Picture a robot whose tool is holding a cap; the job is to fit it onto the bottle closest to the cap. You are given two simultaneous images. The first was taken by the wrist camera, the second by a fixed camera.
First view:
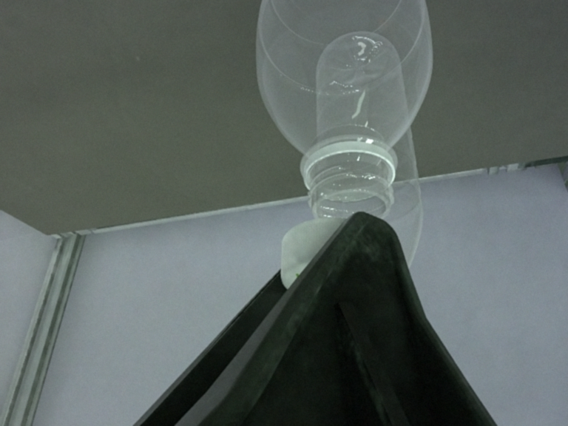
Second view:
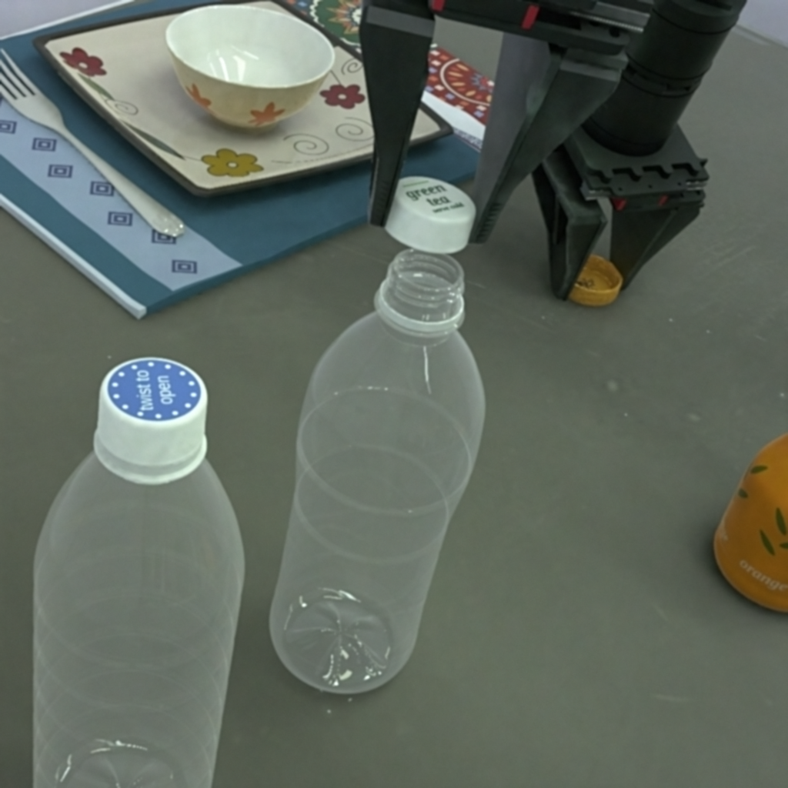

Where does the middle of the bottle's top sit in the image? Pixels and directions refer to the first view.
(350, 210)

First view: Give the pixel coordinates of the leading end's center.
(331, 245)

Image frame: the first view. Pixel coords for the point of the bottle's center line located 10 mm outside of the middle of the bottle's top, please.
(352, 239)

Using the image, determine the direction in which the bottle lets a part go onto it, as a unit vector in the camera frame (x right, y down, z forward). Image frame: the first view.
[0.03, -0.87, 0.49]

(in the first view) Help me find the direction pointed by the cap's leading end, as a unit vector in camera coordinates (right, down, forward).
[0.05, -0.81, 0.59]

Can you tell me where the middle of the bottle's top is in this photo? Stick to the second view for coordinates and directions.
(428, 268)

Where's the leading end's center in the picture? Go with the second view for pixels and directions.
(424, 229)

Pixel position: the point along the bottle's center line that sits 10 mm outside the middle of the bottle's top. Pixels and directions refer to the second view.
(434, 244)

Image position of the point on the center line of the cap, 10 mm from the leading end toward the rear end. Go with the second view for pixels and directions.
(432, 204)

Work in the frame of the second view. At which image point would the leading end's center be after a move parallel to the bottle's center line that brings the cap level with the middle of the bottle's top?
(417, 258)

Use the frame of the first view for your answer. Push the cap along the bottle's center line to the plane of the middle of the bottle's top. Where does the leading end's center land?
(330, 211)

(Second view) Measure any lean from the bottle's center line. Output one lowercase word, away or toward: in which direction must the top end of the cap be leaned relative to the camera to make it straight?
toward

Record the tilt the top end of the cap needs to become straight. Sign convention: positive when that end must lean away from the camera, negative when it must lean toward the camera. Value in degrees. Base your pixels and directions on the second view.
-5°

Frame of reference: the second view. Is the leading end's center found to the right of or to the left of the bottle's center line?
Left

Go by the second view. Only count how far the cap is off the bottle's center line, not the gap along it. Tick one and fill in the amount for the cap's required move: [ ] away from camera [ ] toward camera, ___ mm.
Toward camera, 4.4 mm
